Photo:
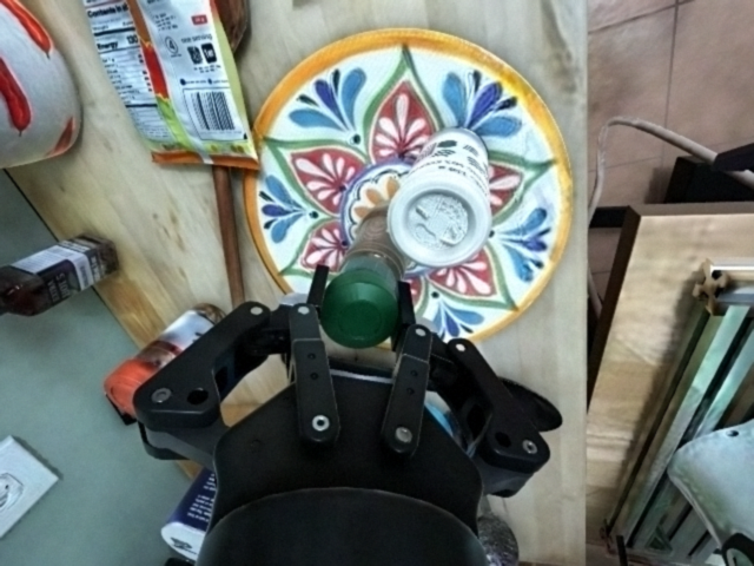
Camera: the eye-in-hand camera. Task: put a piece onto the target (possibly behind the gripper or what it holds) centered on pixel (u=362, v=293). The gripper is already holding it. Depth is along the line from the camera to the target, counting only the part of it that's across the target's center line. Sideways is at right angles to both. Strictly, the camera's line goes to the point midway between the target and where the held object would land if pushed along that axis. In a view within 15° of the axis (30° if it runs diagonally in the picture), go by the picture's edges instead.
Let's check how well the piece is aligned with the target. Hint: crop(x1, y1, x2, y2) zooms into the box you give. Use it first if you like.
crop(280, 220, 410, 350)
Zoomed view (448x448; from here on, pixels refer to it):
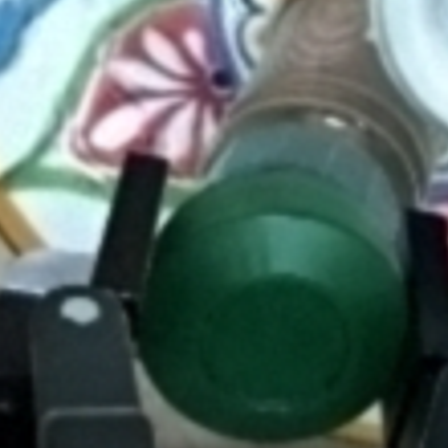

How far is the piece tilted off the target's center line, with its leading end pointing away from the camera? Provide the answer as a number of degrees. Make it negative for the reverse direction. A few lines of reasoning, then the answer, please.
Leading end at (272, 282)
10 mm back along its center line: (273, 316)
If it were straight, that would be at (257, 318)
The difference has a component of 7.2 px towards the camera
At about 5.18 px/mm, that's 7.2 / 5.18 = 1.4 mm
Its rear end leans asin(1.4 / 10) = 8° that way, so its leading end points away from the camera
Final answer: 8

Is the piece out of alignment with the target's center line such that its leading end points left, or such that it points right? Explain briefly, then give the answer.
Leading end at (272, 282)
10 mm back along its center line: (273, 316)
If it were straight, that would be at (257, 318)
The difference has a component of 14.6 px right
At about 6.59 px/mm, that's 14.6 / 6.59 = 2.2 mm
Its rear end leans asin(2.2 / 10) = 13° that way, so its leading end points left
Final answer: Left

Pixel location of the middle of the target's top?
(283, 251)

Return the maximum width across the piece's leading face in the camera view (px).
252 px

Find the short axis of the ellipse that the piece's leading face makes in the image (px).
215 px

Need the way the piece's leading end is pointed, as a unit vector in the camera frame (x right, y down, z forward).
[-0.06, -0.47, 0.88]

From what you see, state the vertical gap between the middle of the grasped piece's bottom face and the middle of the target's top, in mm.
9.1 mm

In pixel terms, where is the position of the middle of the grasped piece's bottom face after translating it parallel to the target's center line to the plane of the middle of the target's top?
(286, 252)
